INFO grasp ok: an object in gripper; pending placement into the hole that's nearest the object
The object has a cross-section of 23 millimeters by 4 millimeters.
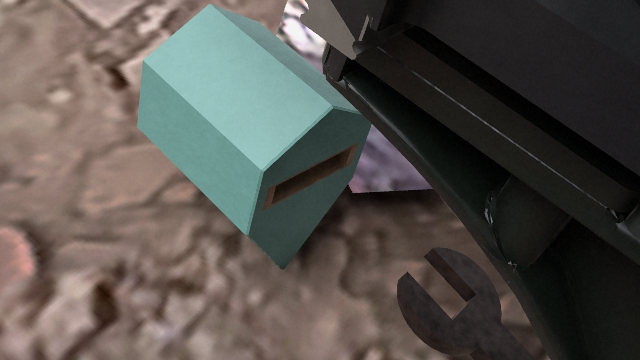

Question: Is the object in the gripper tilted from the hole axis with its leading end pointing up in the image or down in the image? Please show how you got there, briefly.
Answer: Leading end at [415, 263]
20 mm back along its center line: [482, 335]
If it were straight, that would be at [488, 328]
The difference has a component of 9.0 px down in the image
At about 4.89 px/mm, that's 9.0 / 4.89 = 1.8 mm
Its back end leans asin(1.8 / 20) = 5° that way, so its leading end points up in the image
Final answer: Up

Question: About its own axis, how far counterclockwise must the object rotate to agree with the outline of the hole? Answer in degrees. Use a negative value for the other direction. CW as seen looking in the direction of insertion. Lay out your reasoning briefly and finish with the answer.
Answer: Across its leading end, its midline runs from [396, 281] to [433, 247]
Matched to the hole, that would run from [396, 281] to [434, 246]
So it's rolled about 1° clockwise
Final answer: 1

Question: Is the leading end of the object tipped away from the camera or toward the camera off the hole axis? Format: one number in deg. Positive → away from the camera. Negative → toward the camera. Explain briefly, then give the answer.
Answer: If it were straight, the object would be seen about 75° from end-on
It's seen about 90° from end-on
Its back end leans 90 - 75 = 15° away from the camera, so its leading end points toward the camera
Final answer: -15

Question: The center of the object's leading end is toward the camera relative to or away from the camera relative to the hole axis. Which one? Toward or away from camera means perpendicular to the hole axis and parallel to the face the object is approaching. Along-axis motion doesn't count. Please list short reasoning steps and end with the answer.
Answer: Leading end at [415, 263], hole at [312, 175]
Gap along the axis ≈ 34.4 mm
Pushed straight in, it lands at [306, 166]
Its miss has a component of 10.5 px toward the camera
Scale that way ≈ 1.81 px/mm
Offset = 10.5 / 1.81 = 5.8 mm
Final answer: Toward

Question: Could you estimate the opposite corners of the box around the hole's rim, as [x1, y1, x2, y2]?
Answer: [271, 147, 351, 204]

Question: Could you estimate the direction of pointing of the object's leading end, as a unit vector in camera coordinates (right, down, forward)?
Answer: [-0.67, -0.72, 0.17]
